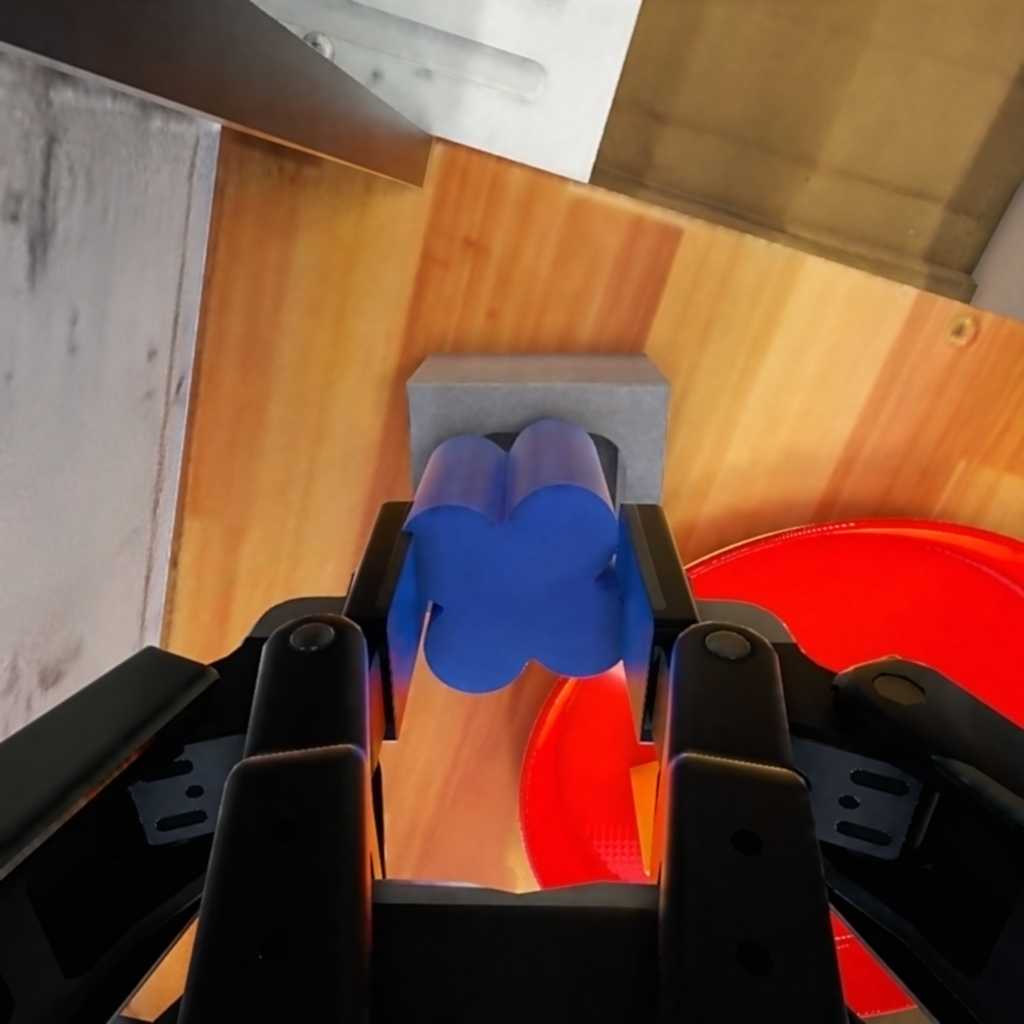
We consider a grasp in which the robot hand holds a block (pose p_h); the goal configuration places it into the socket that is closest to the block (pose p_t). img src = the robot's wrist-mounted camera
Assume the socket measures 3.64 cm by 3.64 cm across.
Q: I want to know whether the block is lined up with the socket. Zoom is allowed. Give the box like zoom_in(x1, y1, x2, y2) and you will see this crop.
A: zoom_in(350, 320, 690, 660)
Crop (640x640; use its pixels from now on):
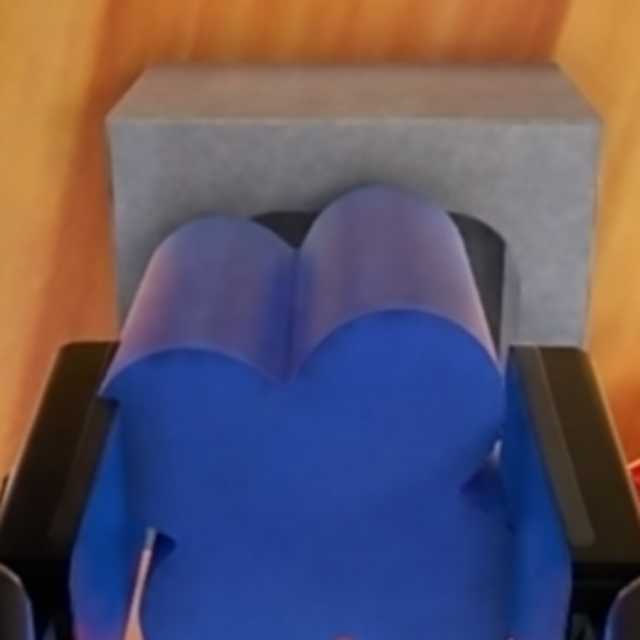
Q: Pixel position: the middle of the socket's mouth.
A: (360, 361)
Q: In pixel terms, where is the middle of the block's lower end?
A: (319, 351)
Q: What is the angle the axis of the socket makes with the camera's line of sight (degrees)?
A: 22 deg
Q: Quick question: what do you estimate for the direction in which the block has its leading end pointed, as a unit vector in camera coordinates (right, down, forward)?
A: [0.02, -0.38, 0.92]
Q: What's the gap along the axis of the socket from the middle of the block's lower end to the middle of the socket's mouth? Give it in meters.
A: 0.0046 m
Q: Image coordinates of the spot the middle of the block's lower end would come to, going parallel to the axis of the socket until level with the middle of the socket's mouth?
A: (320, 337)
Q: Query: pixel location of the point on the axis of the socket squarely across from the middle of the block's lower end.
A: (360, 376)
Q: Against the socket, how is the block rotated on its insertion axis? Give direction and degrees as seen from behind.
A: Anticlockwise 11°
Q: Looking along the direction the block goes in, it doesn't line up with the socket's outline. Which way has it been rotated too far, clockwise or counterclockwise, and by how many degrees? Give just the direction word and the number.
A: counterclockwise 11
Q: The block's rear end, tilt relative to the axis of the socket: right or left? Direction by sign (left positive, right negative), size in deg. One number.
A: -1
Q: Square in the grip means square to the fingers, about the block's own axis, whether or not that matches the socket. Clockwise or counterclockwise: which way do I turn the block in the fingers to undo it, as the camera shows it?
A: clockwise
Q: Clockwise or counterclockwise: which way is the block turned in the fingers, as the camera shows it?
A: counterclockwise
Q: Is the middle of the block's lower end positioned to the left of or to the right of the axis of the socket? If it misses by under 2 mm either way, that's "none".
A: Left
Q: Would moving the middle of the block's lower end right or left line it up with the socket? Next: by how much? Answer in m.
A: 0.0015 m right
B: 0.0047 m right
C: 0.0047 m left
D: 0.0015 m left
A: B
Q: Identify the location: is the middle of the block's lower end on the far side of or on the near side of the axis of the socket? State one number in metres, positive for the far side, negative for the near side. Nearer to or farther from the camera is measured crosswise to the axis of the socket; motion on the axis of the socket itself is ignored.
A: -0.0029
